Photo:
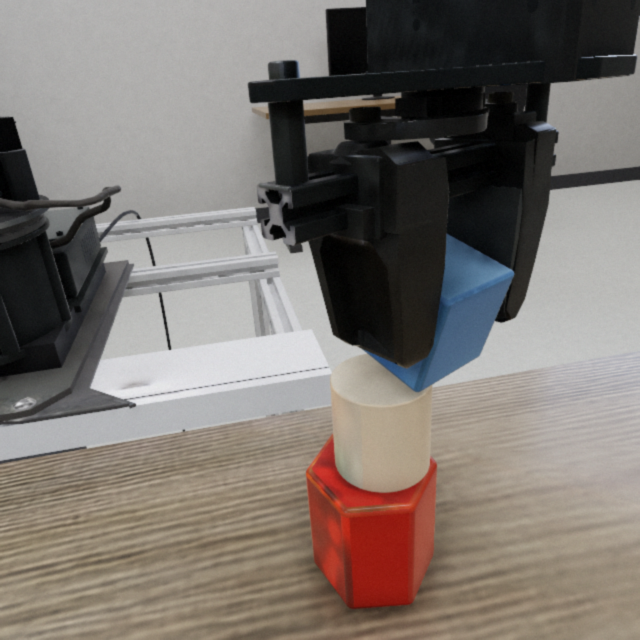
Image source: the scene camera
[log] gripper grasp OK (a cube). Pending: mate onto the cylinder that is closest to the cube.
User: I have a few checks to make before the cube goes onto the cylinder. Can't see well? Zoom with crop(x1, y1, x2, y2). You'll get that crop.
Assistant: crop(270, 200, 570, 500)
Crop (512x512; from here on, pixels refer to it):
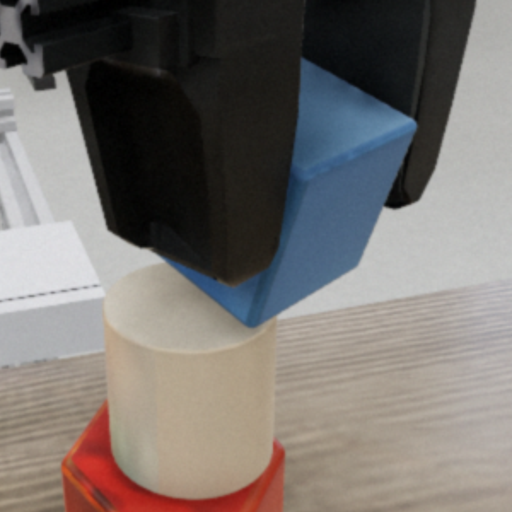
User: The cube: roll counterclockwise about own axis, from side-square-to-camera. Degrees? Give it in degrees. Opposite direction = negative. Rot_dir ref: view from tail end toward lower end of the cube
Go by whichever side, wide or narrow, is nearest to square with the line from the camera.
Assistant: -30
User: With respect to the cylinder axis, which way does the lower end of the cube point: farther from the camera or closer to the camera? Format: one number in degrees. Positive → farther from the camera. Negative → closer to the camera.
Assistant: 11
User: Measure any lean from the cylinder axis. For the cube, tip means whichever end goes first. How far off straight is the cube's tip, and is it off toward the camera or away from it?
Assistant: 11°, away from the camera
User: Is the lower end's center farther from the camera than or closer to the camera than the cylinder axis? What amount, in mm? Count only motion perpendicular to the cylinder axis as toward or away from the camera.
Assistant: 10 mm farther
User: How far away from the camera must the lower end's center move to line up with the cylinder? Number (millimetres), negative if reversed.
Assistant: -10
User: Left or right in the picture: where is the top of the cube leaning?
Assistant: Right
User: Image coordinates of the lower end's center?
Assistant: (243, 250)
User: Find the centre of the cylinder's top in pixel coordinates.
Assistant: (188, 300)
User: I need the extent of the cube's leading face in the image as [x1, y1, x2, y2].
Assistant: [126, 182, 360, 334]
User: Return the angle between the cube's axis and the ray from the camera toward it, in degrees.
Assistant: 53
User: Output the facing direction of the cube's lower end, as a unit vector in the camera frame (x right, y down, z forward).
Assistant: [-0.14, 0.79, 0.60]
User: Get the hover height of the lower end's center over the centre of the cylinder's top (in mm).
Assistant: 4
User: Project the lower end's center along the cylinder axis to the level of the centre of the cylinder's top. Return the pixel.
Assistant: (243, 272)
